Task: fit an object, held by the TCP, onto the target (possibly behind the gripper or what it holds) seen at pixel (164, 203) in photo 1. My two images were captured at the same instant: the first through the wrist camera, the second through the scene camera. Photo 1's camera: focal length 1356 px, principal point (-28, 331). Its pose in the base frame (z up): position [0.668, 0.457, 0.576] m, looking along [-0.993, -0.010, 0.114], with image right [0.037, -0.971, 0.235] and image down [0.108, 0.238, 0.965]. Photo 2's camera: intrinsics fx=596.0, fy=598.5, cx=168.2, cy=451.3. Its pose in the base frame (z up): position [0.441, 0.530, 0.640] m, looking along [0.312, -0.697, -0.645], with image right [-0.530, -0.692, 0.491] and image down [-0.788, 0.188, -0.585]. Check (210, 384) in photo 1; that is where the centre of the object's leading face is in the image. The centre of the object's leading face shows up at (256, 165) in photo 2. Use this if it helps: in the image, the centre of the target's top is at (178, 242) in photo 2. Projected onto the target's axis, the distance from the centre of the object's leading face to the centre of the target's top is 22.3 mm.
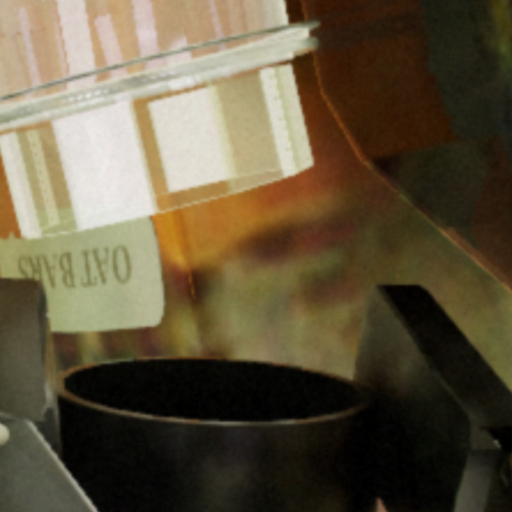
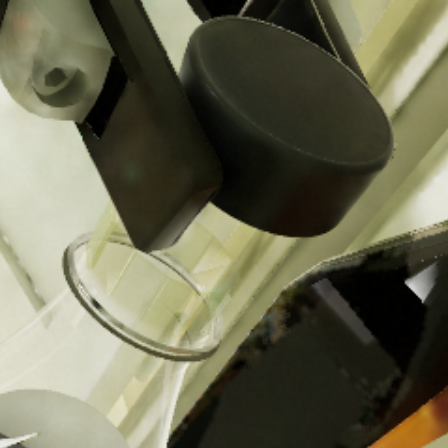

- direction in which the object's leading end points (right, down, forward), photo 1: [0.00, -0.98, -0.18]

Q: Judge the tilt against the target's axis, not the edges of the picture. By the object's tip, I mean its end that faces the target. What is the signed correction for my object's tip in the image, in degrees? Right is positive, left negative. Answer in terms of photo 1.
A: -14°

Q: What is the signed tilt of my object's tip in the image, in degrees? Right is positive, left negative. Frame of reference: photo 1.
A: 14°

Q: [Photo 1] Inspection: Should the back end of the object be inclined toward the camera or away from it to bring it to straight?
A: The back end should be inclined 2° toward the camera.

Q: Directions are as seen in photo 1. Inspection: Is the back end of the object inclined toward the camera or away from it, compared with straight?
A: The back end is inclined 2° away from the camera.
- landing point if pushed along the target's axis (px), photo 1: (169, 199)

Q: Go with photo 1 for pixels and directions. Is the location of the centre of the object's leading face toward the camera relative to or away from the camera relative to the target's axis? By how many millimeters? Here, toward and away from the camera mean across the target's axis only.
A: away, 5.1 mm

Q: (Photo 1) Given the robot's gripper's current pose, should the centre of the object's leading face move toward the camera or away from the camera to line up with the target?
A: toward
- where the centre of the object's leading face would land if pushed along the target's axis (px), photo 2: (195, 258)
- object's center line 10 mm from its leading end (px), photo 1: (207, 466)
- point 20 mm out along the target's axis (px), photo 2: (230, 158)
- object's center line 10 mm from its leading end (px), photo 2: (283, 116)
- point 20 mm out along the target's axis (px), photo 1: (202, 374)
